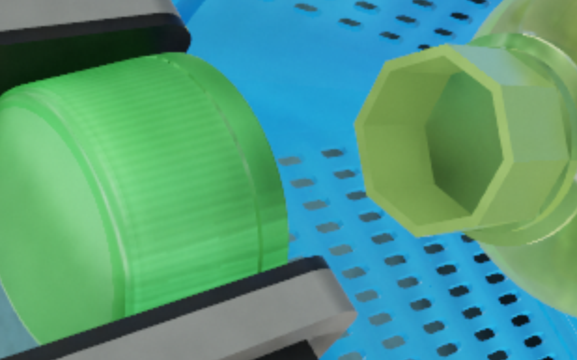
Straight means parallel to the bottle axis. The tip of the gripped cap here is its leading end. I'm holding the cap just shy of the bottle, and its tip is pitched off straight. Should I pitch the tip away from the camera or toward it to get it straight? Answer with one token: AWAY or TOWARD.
AWAY

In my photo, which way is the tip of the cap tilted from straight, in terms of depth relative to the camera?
Toward the camera

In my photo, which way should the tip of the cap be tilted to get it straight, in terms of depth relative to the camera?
Away from the camera

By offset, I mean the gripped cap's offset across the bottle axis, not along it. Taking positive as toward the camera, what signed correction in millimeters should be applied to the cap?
+5.5 mm

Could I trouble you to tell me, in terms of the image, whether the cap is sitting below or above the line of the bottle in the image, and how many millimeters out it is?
Below, 4.8 mm

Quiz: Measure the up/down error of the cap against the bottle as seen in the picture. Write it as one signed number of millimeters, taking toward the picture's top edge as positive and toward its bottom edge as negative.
-4.8 mm

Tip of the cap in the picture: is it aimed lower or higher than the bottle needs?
higher

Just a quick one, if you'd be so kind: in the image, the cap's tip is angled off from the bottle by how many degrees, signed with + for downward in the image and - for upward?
-10°

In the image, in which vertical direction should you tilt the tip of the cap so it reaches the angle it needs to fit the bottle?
Down
